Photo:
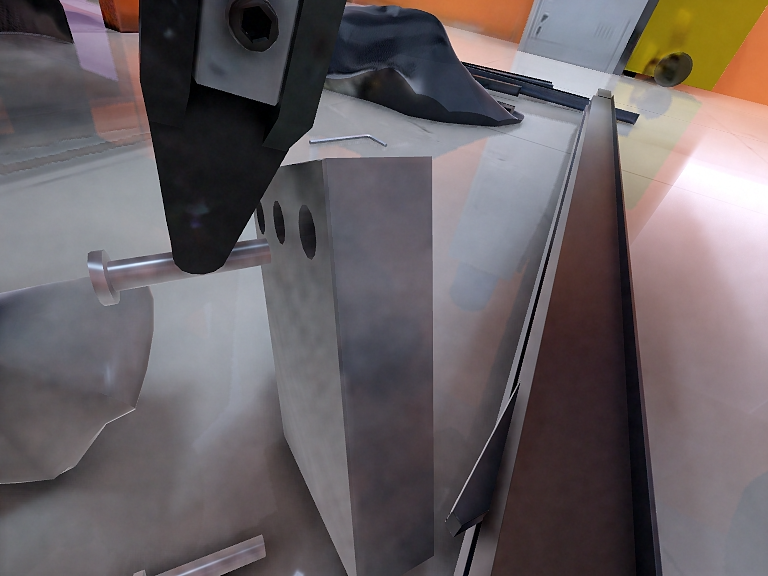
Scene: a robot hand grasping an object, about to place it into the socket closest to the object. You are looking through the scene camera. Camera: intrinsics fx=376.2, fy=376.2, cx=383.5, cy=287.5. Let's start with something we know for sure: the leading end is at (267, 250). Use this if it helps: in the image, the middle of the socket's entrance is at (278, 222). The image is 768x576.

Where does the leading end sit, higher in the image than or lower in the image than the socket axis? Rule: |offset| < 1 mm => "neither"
Lower
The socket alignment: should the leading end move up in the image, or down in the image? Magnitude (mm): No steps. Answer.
Up, 6 mm
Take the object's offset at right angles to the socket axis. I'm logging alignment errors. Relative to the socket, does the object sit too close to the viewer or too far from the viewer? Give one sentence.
It sits too close to the viewer.
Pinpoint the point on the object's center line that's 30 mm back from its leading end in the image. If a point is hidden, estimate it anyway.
(97, 278)
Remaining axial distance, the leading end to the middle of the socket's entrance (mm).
4 mm
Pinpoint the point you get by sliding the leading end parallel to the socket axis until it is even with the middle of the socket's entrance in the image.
(287, 248)
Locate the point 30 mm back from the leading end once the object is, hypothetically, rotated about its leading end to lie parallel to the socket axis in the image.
(95, 272)
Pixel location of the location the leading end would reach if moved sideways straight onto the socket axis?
(259, 224)
